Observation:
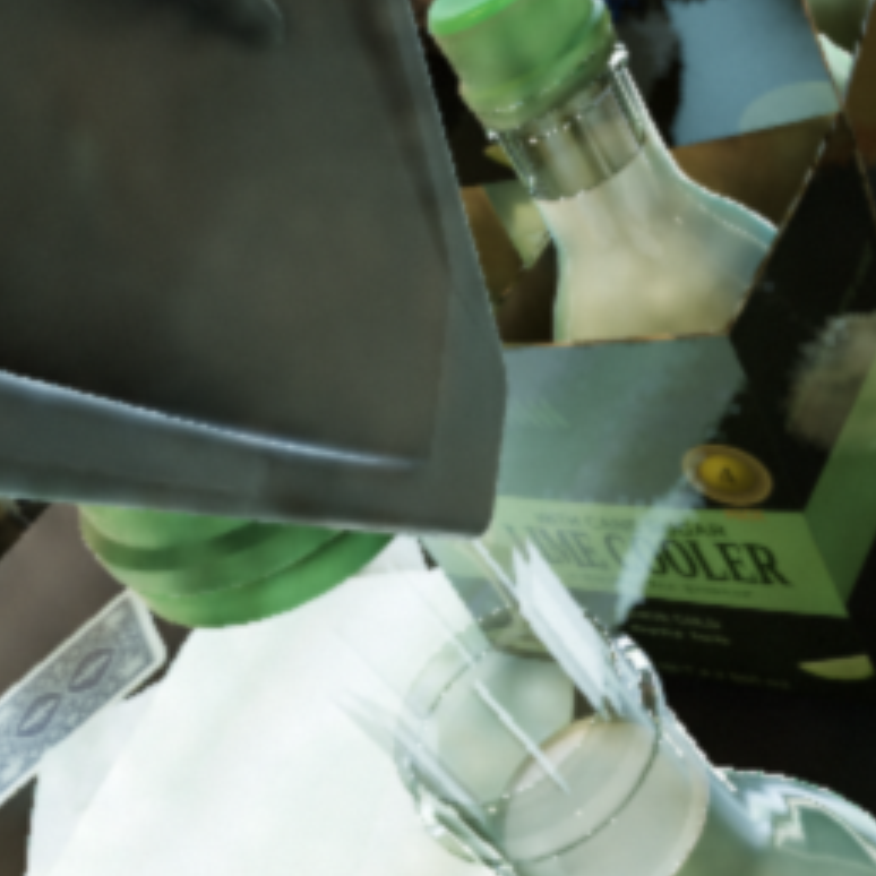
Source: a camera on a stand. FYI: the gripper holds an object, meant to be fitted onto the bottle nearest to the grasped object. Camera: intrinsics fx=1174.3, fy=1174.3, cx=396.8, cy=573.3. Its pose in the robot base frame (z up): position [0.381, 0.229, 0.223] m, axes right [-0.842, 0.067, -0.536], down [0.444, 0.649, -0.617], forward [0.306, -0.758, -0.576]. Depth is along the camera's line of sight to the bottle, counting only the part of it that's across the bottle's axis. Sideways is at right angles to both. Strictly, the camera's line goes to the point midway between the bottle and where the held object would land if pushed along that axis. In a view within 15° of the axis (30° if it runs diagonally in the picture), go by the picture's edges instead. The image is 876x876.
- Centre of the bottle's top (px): (426, 617)
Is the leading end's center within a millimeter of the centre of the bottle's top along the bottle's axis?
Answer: No
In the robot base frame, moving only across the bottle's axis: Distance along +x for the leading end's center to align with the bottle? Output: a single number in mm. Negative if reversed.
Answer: -2
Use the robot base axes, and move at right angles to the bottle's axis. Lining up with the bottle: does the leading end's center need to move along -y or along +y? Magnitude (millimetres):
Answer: 1 mm -y
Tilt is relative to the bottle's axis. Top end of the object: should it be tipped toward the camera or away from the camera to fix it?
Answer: away
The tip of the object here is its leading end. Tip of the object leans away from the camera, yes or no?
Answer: Yes
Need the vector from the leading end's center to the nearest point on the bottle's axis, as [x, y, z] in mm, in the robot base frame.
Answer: [-1.8, -1.4, 0.0]
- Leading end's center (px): (283, 499)
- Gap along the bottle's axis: 18 mm
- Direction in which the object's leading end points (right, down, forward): [0.40, 0.67, 0.63]
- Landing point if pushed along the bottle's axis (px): (409, 639)
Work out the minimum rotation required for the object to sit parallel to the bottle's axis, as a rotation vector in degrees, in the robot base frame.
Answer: [1, 9, 0]
